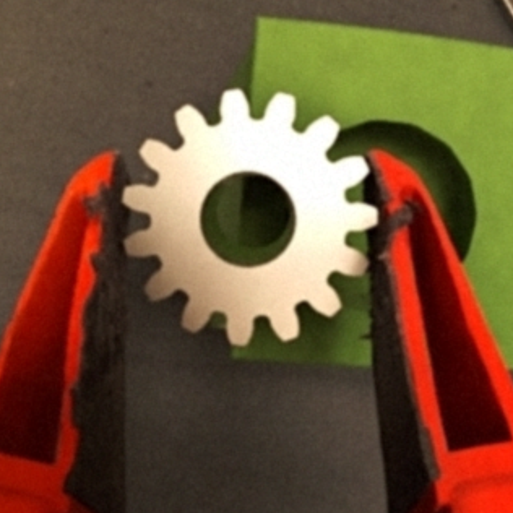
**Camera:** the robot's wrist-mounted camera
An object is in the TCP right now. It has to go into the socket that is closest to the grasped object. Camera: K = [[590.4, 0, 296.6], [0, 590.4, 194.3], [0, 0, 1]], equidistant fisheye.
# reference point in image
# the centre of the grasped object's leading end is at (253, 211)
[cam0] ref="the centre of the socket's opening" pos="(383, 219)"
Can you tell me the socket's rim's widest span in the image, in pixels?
196 px
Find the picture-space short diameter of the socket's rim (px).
187 px
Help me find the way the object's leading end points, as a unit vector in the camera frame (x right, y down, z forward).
[-0.04, -0.02, 1.00]
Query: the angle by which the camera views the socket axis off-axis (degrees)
15°
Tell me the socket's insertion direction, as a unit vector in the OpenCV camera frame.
[-0.04, -0.15, 0.99]
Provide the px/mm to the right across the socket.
4.4
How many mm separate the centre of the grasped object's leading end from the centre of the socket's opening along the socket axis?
9 mm
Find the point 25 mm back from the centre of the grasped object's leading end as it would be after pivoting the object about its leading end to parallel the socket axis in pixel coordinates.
(248, 239)
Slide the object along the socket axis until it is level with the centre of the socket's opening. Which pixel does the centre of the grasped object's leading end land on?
(254, 204)
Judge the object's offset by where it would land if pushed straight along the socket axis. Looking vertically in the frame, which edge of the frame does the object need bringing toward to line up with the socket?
The bottom edge
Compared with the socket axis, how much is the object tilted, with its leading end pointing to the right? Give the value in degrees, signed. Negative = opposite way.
0
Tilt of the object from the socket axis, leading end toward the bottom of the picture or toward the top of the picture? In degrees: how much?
down, 7°
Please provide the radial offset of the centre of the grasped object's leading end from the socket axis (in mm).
29 mm
